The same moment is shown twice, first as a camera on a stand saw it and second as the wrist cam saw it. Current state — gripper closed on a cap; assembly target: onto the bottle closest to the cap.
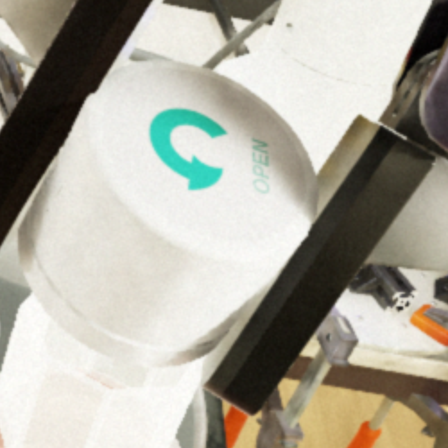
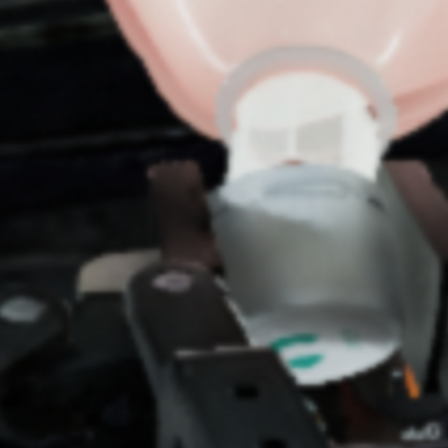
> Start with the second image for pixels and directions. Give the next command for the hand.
Swing the cap's rear end 9.8° to the left and 11.5° nearer to the camera, pivoting on its leading end. Move the cap 1.3 mm to the right and 5.4 mm further from the camera. Then guide it straight on.
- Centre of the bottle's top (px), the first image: x=115, y=327
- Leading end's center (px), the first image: x=128, y=264
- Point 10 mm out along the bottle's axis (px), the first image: x=136, y=270
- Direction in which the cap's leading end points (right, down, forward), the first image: [-0.28, 0.54, 0.79]
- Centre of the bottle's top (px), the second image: x=298, y=210
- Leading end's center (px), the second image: x=290, y=216
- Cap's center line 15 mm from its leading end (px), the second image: x=301, y=301
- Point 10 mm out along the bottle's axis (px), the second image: x=296, y=256
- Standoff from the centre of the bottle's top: 6.5 mm
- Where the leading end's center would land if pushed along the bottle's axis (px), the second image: x=292, y=187
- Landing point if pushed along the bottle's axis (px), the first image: x=115, y=301
